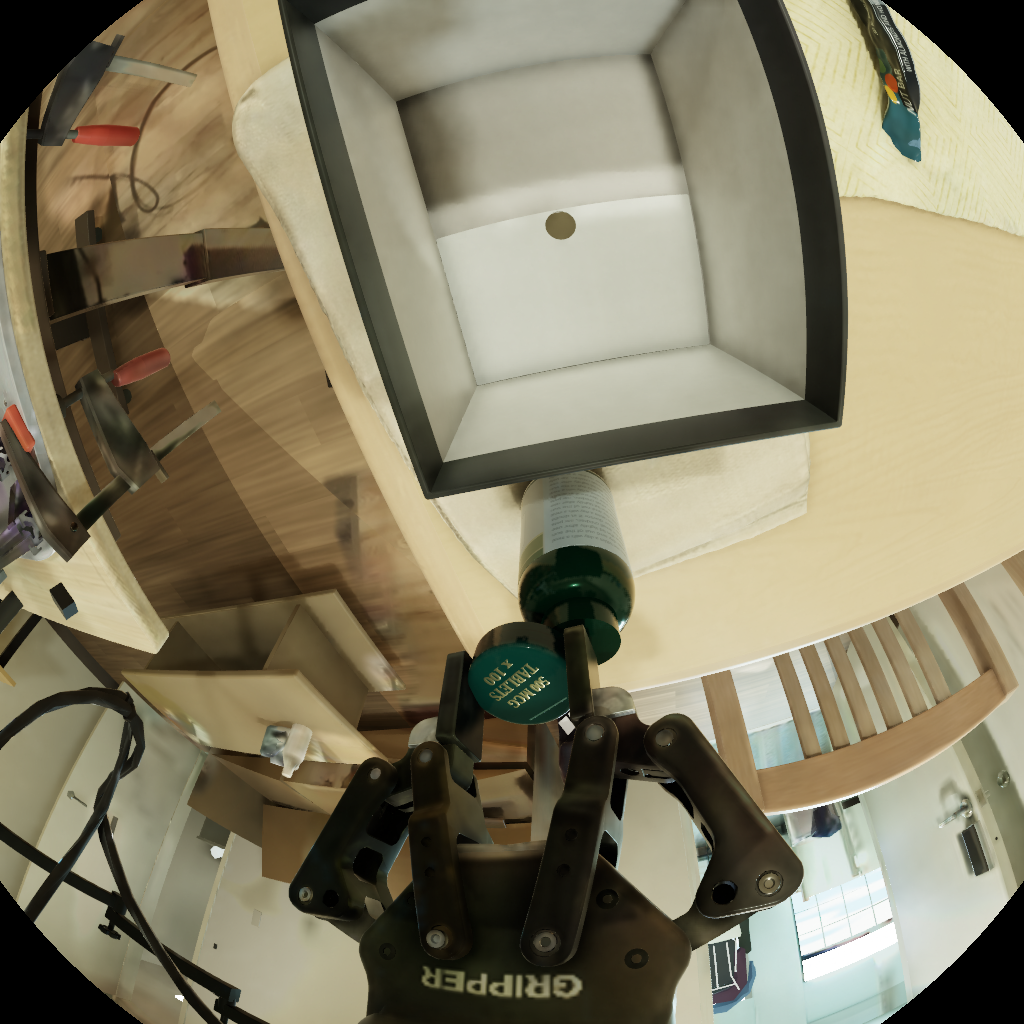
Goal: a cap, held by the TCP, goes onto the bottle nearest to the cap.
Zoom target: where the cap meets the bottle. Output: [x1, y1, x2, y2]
[380, 470, 680, 770]
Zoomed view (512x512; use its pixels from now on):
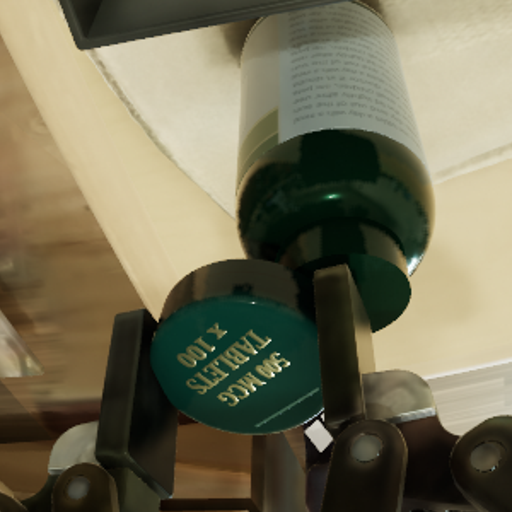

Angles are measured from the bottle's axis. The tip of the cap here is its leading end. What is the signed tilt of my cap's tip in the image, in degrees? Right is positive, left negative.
5°

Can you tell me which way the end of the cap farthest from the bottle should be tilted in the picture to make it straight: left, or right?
Right

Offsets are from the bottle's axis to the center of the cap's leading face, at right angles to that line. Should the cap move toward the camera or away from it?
toward

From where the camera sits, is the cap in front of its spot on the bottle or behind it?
behind

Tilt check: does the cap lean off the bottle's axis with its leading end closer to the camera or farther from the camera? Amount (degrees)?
13° farther

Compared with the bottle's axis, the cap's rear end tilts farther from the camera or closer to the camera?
closer

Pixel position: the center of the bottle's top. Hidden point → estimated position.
[343, 299]

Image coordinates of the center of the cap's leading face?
[250, 331]

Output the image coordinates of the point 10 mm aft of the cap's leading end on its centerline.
[245, 361]

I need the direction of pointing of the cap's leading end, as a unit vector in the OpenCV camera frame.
[0.14, -0.34, 0.93]

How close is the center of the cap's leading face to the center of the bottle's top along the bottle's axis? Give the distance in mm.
6.6 mm

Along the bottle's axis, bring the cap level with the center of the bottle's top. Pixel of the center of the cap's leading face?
[251, 308]

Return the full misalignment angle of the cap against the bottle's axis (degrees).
14

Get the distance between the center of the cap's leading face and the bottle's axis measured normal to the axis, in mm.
20.7
